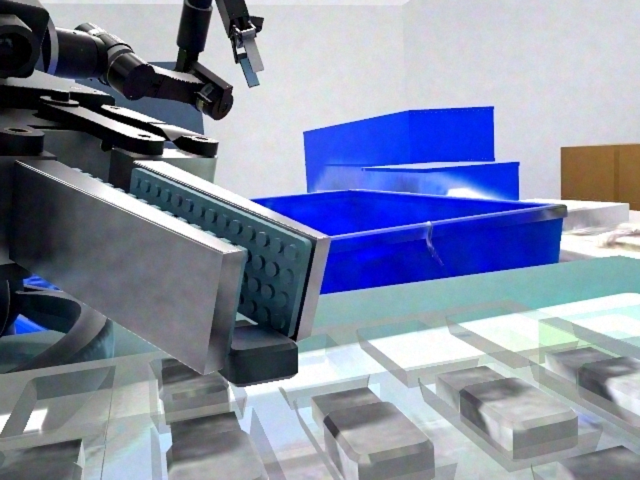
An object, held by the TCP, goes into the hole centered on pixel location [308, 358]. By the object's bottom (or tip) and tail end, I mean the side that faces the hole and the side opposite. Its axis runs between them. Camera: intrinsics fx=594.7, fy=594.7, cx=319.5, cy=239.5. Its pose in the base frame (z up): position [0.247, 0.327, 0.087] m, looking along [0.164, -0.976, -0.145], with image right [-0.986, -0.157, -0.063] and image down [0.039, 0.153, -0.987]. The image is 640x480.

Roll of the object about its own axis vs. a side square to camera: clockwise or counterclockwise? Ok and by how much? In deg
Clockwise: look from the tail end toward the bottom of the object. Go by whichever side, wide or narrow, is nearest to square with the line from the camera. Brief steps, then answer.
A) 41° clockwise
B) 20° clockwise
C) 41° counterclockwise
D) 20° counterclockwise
Across its bottom, its midline runs from [210, 369] to [274, 358]
Square to the camera, that would run from [208, 365] to [277, 362]
So it's rolled about 20° counterclockwise
=> D

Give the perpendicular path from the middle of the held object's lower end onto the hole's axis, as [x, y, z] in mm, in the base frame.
[-10.6, -17.9, 0.0]

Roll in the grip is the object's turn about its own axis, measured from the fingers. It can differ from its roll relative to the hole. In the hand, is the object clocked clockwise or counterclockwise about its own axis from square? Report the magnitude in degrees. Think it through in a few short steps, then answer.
Across its bottom, its midline runs from [210, 369] to [274, 358]
Square in the fingers, that would run from [217, 372] to [266, 355]
So it's rolled about 25° clockwise
=> Clockwise, 25°

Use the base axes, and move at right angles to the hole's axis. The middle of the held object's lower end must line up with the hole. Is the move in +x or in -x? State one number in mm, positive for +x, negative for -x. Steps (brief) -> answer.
Move right ≈ 14.8 mm, along [-0.97, -0.25, 0.00]
Move away from the camera ≈ 14.7 mm, along [0.25, -0.97, 0.00]
x: 14.8 × -0.97 + 14.7 × 0.25 = -10.7 mm
=> -10.7

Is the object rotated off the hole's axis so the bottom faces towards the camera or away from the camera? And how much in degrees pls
Towards, 2°

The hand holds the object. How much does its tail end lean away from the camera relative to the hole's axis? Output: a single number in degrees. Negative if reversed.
2

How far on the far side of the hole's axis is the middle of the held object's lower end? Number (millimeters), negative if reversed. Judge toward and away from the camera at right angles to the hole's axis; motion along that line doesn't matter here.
-14.7

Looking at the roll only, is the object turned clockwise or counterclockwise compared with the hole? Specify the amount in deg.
Counterclockwise, 11°

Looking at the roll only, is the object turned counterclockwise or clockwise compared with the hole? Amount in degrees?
Counterclockwise, 11°

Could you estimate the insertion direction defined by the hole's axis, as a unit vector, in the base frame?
[0.00, 0.00, -1.00]

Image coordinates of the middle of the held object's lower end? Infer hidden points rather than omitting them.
[243, 363]

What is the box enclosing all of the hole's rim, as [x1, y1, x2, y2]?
[255, 333, 373, 392]

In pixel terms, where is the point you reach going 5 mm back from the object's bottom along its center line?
[242, 340]

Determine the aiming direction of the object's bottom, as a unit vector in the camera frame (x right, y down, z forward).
[0.01, 0.99, 0.11]

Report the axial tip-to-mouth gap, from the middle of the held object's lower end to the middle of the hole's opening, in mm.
5.5 mm

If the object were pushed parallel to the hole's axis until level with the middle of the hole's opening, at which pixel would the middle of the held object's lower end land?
[245, 388]

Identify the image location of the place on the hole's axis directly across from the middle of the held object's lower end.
[307, 336]
